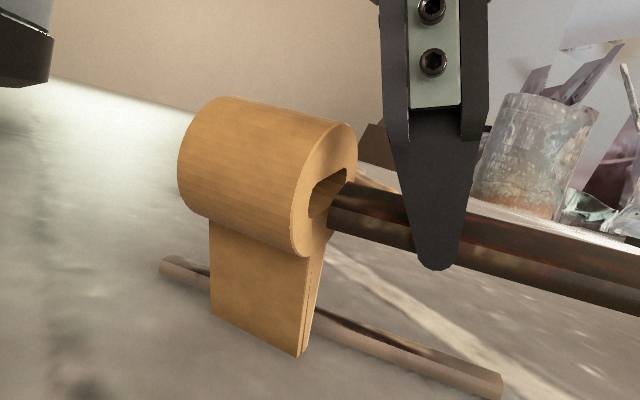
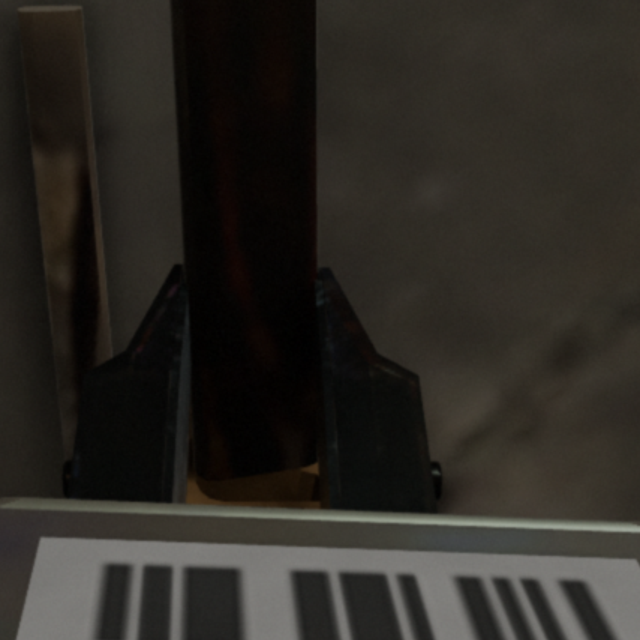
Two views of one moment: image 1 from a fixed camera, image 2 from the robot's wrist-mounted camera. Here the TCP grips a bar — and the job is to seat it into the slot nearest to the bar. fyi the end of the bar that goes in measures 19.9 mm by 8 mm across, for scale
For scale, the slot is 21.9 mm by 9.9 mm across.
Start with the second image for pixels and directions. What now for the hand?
Tilt the bar's tail end 10 degrees right and 3 degrees farther from the camera, pivoting on its leading end. Shift the bar 1.8 mm right and 2.2 mm closer to the camera. Then slide it straight in.
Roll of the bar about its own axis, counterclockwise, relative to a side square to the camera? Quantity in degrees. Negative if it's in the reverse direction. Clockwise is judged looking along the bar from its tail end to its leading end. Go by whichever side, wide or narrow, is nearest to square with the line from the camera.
16
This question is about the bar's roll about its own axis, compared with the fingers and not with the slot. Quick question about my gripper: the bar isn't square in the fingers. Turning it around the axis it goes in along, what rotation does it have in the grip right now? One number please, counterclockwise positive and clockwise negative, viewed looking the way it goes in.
17°
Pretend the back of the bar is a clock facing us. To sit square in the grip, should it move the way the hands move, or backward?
It should move the way the hands move, 17°.
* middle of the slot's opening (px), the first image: (328,192)
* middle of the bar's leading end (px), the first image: (337,203)
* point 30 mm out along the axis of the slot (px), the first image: (440,228)
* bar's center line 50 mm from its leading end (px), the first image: (536,256)
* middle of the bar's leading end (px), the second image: (256,462)
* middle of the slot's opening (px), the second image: (264,485)
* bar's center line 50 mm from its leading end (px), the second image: (248,150)
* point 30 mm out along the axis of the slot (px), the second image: (295,308)
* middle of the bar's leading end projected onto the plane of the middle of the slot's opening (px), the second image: (254,477)
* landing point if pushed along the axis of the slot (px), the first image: (328,200)
